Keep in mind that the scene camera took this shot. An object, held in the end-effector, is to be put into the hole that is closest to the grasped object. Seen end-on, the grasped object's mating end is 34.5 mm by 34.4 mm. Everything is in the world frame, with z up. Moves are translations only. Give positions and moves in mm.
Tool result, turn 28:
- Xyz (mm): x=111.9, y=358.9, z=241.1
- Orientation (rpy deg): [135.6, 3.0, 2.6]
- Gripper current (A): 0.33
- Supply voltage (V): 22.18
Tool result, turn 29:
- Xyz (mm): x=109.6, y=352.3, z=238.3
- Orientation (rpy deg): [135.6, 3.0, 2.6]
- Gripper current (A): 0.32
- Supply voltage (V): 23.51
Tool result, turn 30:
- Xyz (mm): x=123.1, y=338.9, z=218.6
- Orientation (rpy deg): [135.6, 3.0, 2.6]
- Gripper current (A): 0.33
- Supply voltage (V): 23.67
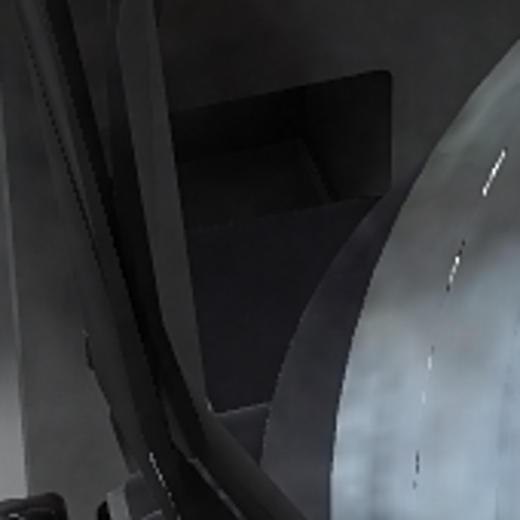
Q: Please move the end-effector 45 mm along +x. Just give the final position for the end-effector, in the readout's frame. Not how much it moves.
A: x=168.1, y=338.9, z=218.6

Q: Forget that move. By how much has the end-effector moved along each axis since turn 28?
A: x=11.2, y=-20.0, z=-22.5
